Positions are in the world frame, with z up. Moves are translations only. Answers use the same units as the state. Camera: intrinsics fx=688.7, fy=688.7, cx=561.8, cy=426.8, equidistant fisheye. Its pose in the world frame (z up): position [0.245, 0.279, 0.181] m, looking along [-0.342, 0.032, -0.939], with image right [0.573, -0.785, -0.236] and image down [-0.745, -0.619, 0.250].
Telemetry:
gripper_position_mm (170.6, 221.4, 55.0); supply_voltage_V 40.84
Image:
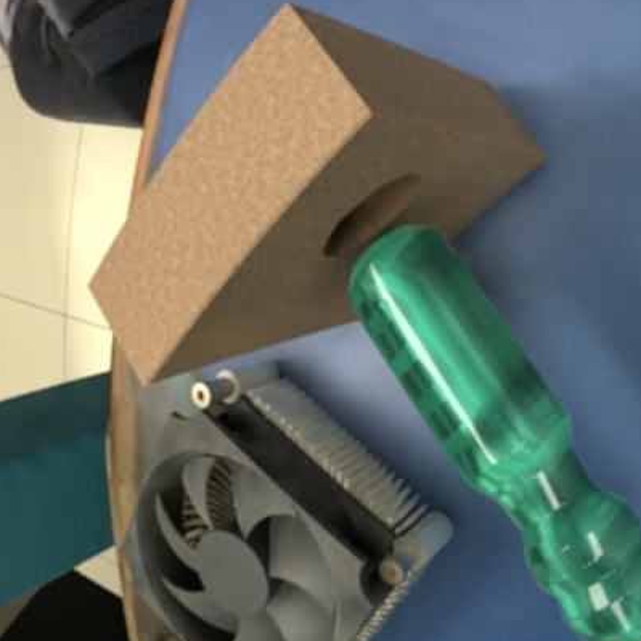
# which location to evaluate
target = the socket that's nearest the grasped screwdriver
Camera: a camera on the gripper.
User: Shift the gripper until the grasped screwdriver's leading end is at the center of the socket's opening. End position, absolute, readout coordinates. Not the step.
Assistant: (177.6, 224.3, 62.4)
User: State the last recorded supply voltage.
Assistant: 40.84 V
